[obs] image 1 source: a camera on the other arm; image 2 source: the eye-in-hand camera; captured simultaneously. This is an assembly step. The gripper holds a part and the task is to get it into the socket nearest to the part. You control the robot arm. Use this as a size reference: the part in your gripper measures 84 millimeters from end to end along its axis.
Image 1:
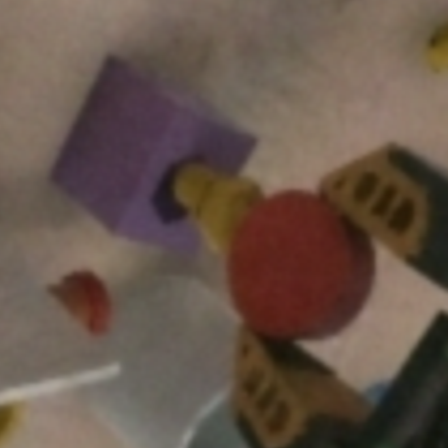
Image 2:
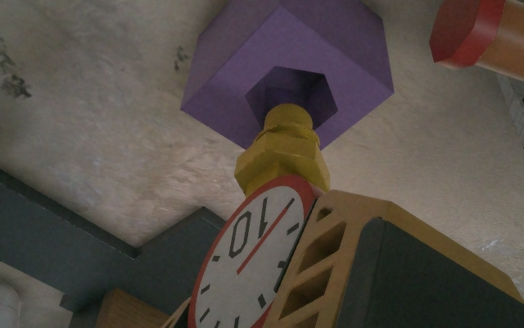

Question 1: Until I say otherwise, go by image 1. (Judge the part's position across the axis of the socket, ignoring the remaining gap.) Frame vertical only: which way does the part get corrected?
Toward the bottom
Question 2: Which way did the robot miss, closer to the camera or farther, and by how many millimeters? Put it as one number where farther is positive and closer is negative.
-3.6 mm
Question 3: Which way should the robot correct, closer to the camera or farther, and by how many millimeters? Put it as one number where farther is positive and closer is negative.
+3.6 mm
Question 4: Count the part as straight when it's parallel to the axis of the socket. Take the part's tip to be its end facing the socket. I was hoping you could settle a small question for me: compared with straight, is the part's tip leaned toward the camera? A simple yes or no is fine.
Yes
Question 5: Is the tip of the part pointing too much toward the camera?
Yes
